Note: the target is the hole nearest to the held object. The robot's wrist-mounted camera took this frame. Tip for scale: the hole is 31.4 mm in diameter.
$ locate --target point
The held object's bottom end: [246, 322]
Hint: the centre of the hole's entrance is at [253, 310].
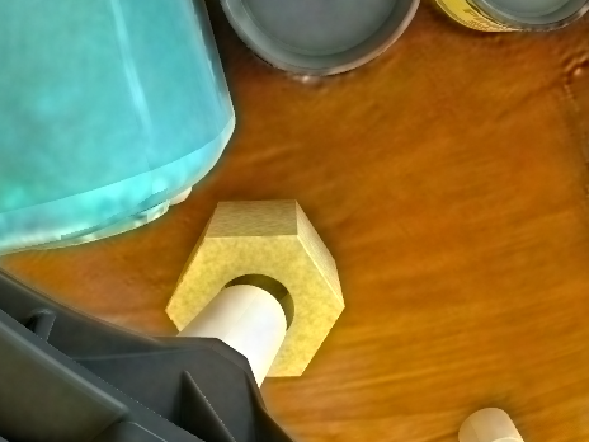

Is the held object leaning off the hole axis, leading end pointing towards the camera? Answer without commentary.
no
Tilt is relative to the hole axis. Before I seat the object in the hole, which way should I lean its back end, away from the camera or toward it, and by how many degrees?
Away from the camera, by 4 degrees.
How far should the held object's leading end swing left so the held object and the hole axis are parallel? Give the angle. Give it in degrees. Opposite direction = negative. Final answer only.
11
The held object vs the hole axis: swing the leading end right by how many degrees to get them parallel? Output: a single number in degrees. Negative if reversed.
-11
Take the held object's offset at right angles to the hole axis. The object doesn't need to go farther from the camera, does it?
Yes, it does.
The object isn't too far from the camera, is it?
No, it isn't.
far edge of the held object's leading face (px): [240, 359]
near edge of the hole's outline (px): [258, 273]
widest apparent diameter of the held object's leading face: 82 px
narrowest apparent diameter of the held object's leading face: 74 px
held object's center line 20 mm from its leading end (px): [232, 341]
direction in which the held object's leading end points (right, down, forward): [0.27, 0.04, 0.96]
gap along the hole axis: 14 mm
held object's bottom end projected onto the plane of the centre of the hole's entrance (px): [248, 307]
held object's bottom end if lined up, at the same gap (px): [252, 325]
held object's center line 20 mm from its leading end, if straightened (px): [242, 346]
